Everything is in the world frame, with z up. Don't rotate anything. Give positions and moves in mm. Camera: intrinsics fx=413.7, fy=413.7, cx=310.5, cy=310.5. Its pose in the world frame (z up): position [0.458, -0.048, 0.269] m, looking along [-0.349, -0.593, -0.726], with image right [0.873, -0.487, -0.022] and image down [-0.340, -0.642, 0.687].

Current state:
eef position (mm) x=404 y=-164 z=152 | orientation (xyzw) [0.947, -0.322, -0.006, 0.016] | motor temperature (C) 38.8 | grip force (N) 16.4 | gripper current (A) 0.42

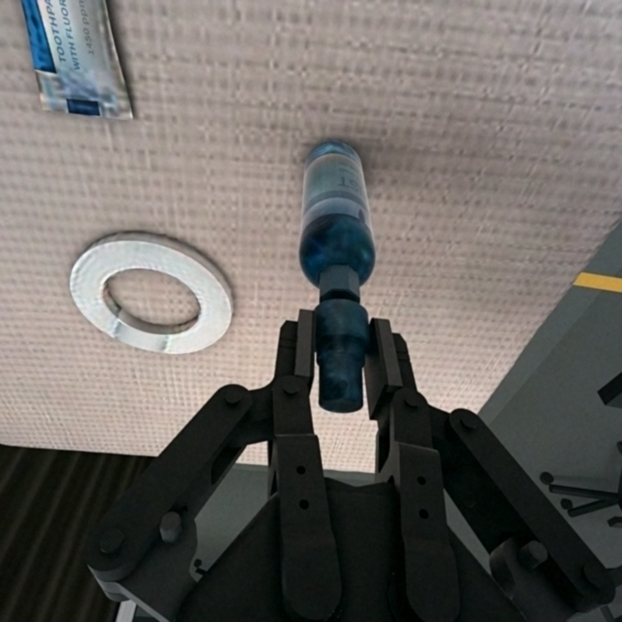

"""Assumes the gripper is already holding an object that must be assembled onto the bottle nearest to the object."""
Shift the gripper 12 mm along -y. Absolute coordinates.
x=404 y=-176 z=152
